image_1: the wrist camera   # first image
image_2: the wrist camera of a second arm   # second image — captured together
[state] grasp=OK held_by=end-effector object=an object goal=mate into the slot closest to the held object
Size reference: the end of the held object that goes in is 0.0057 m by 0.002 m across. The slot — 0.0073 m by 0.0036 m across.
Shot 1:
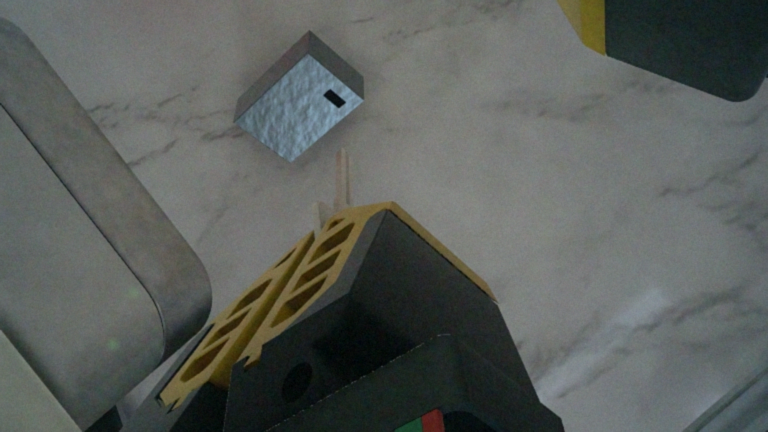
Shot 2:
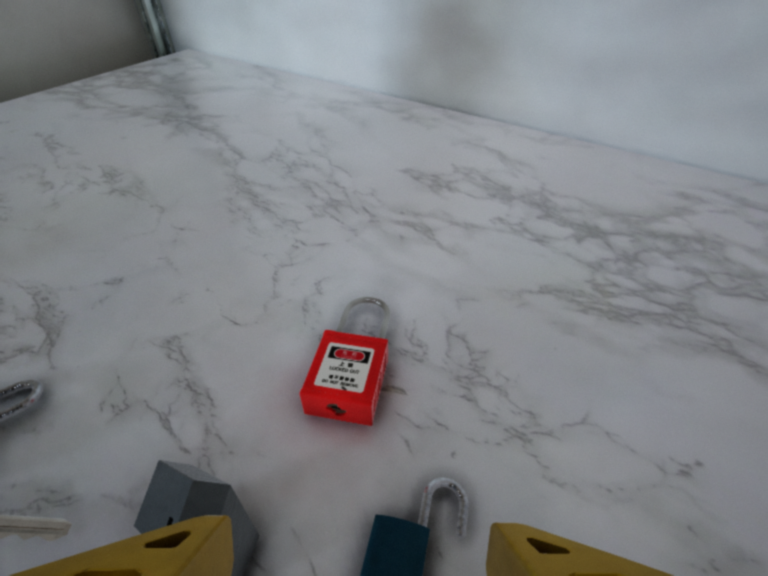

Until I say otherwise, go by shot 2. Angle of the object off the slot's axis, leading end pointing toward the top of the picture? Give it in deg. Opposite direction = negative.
0
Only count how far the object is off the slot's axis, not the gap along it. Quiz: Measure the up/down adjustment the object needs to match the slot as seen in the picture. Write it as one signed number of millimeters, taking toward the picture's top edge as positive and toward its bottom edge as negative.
+1.3 mm
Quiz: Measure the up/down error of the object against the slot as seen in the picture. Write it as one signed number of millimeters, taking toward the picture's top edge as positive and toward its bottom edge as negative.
-1.3 mm
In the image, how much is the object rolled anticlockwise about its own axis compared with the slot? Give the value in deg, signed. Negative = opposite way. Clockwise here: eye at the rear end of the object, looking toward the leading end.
-9
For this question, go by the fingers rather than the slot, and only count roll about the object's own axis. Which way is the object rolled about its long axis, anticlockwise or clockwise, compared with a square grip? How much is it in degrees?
5 degrees clockwise
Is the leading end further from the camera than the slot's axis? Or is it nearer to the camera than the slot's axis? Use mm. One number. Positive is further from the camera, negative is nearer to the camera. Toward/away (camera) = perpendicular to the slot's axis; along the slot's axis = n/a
-3.7
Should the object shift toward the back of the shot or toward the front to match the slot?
Toward the back
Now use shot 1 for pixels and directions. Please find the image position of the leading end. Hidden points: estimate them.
(343, 151)
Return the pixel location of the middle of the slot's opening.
(334, 98)
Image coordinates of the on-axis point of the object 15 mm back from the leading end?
(344, 185)
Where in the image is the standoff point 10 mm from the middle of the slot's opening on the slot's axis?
(334, 116)
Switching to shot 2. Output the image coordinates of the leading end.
(69, 529)
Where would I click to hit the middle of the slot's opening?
(167, 529)
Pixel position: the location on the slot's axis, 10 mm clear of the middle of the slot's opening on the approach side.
(137, 527)
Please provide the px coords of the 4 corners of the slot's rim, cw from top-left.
(169, 516), (173, 519), (165, 542), (161, 539)
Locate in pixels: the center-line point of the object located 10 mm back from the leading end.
(28, 527)
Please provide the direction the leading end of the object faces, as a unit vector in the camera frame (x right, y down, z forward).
[0.67, 0.39, 0.63]
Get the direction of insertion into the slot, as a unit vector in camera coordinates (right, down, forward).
[0.68, 0.39, 0.62]
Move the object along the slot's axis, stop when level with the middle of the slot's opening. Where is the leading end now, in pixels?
(171, 534)
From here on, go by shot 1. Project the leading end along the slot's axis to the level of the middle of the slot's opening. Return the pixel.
(343, 92)
